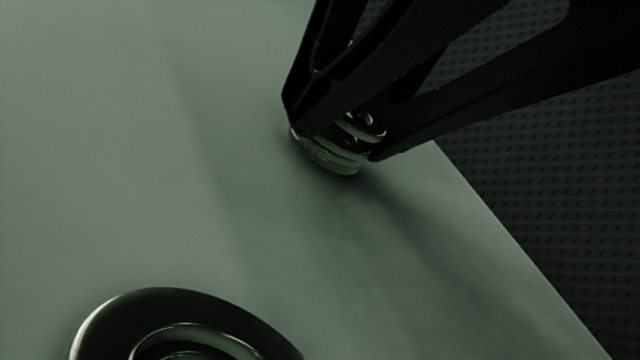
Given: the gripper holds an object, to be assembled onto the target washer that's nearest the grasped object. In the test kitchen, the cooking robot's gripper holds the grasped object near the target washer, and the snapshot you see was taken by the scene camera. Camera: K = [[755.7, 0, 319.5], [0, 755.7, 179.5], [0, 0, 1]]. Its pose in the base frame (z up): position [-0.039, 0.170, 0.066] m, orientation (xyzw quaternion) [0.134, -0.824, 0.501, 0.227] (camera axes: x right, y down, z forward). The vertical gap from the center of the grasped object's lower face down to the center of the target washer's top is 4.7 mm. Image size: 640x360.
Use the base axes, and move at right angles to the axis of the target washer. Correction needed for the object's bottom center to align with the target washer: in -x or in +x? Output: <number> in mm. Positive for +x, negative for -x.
0.2
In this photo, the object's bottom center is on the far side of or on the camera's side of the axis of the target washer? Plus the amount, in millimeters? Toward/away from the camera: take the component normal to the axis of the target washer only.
camera's side, 0.5 mm
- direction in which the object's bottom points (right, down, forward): [-0.56, 0.70, 0.44]
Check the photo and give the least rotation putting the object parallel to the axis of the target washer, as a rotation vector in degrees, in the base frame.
[4, 4, 0]
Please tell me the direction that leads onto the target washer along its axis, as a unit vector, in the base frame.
[0.00, 0.00, -1.00]
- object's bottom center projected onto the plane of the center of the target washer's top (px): [338, 130]
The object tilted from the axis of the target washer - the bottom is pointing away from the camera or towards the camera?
away
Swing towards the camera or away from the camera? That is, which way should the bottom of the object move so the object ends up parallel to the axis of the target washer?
towards
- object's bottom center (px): [348, 114]
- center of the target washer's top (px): [337, 128]
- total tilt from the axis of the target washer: 5°
